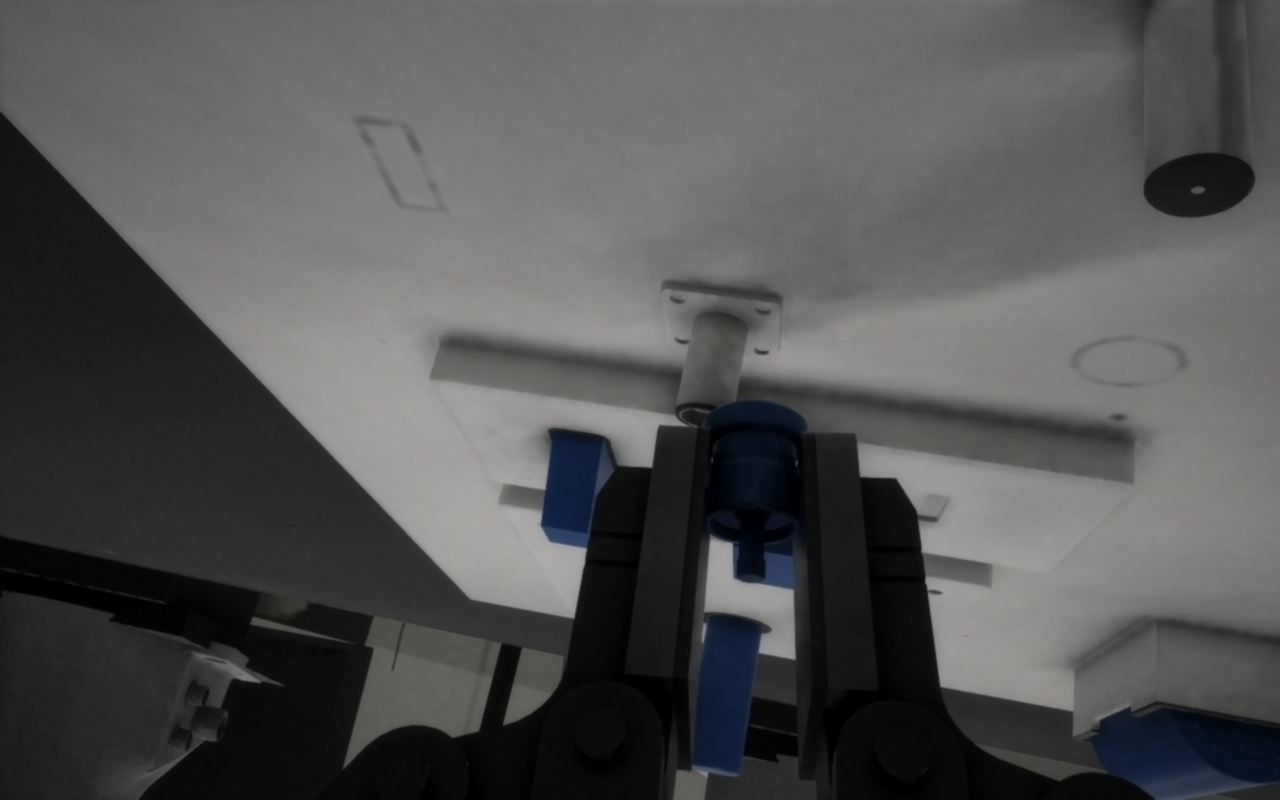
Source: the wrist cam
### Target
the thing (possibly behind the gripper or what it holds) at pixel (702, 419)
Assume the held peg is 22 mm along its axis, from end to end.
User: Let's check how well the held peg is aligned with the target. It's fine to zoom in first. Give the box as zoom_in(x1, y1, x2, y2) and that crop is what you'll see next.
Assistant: zoom_in(610, 330, 930, 650)
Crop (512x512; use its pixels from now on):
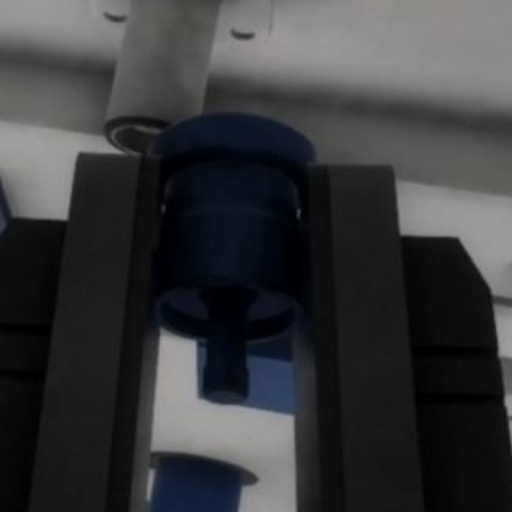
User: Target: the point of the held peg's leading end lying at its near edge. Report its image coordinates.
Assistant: (240, 109)
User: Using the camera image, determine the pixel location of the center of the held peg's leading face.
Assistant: (232, 152)
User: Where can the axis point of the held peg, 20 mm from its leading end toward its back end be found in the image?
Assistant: (226, 372)
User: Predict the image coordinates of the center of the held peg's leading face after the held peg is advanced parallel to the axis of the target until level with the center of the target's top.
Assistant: (235, 130)
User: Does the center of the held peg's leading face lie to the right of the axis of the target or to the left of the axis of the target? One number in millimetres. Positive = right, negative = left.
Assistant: +7
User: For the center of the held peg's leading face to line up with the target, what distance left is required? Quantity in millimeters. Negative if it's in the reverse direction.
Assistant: +7
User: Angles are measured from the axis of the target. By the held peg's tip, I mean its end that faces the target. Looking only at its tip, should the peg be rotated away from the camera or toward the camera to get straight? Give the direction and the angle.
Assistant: Toward the camera, 7°
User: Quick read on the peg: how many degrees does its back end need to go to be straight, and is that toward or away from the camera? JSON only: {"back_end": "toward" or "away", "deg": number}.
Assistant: {"back_end": "away", "deg": 7}
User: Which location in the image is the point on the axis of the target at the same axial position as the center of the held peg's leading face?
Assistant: (144, 163)
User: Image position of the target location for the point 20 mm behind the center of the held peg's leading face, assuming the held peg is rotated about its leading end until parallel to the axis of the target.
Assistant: (193, 377)
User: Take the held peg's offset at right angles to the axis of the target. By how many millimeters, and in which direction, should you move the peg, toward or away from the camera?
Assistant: 6 mm away from the camera
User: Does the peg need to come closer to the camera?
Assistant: No.
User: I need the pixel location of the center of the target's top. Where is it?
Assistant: (148, 142)
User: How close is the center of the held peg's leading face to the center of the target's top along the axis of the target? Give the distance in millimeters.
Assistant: 2 mm
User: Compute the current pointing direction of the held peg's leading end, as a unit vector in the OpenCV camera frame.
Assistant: [0.08, -0.86, 0.51]
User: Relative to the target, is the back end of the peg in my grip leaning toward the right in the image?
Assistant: Yes
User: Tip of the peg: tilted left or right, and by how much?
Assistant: Left by 7°
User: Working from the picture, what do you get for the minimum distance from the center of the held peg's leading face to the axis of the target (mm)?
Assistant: 9 mm
